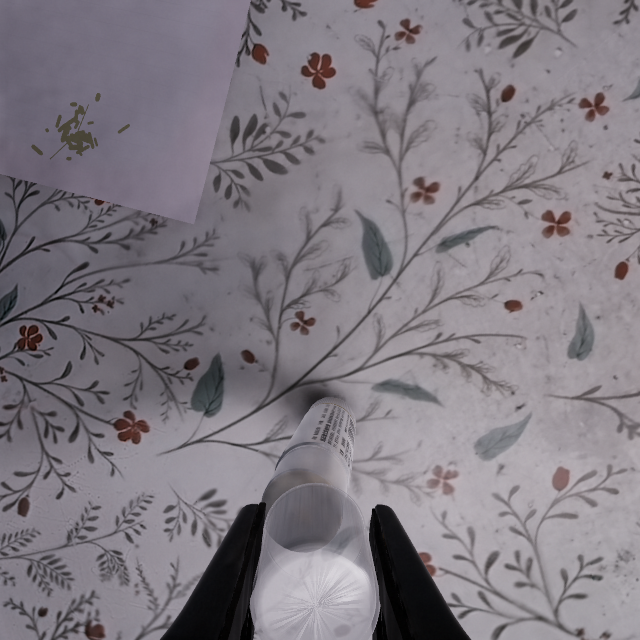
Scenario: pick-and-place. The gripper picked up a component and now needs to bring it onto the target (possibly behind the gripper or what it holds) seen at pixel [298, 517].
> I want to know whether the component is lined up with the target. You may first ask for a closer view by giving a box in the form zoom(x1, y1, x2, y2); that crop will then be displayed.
zoom(210, 430, 420, 640)
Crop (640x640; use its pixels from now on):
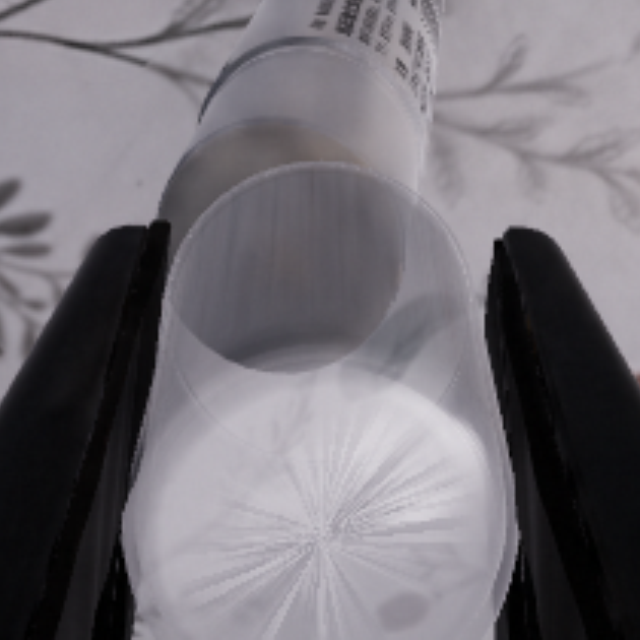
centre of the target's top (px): (271, 265)
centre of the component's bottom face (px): (320, 314)
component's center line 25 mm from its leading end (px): (321, 537)
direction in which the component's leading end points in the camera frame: [-0.02, -0.03, 1.00]
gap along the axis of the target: 7 mm
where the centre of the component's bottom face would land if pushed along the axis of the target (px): (330, 272)
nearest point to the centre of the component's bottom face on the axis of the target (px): (257, 307)
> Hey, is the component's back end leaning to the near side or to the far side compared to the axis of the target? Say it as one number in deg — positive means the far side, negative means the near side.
-3
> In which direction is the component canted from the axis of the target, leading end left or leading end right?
left
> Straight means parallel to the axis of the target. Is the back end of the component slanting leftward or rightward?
It slants rightward.
